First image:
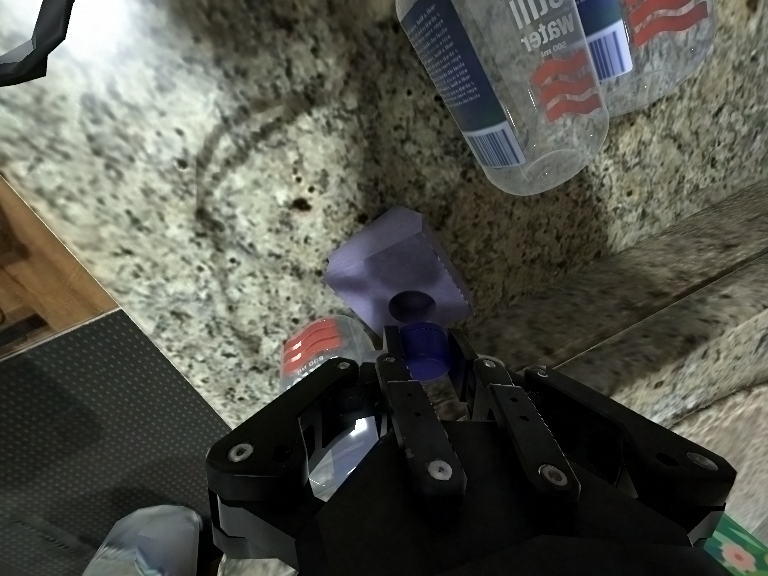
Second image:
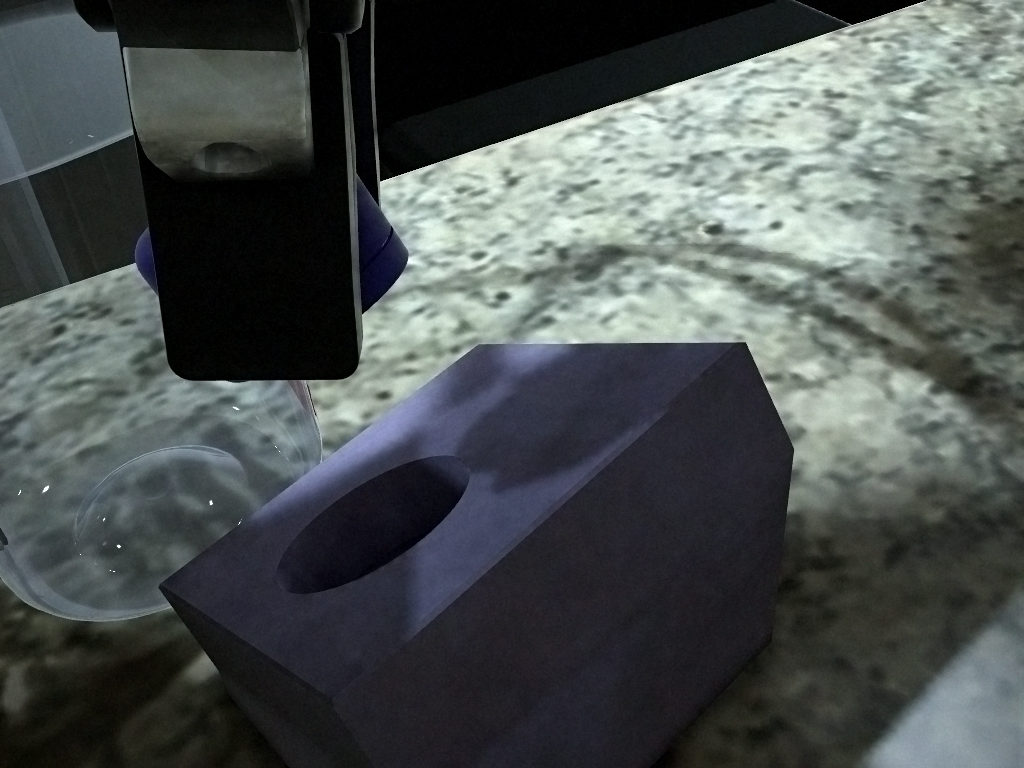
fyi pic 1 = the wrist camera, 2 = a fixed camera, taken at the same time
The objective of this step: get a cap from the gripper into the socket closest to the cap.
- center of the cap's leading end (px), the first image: (420, 337)
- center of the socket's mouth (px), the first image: (412, 308)
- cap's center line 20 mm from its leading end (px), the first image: (423, 369)
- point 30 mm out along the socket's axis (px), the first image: (411, 344)
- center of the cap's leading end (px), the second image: (316, 313)
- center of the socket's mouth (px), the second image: (372, 520)
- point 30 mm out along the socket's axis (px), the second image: (264, 347)
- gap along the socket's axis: 31.6 mm
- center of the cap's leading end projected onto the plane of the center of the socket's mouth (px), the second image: (431, 504)
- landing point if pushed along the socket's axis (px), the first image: (420, 298)
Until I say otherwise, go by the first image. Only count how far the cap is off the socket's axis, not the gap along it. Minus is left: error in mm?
5.2 mm
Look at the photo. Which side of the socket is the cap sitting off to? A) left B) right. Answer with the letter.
B
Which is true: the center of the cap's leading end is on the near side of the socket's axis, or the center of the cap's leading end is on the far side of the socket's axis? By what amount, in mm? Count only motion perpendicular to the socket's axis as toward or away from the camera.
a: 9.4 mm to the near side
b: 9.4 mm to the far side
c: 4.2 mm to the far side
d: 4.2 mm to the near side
a
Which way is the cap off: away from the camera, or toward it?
toward
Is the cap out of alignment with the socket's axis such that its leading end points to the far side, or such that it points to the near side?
near side
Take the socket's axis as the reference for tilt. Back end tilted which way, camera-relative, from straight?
Away from the camera.
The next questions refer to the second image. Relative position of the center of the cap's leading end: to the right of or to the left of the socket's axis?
right
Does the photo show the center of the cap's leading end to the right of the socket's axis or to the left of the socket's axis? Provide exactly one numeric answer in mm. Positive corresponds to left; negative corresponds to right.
-8.2
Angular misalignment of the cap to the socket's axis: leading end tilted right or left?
right
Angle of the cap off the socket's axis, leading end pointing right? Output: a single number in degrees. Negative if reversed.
+5
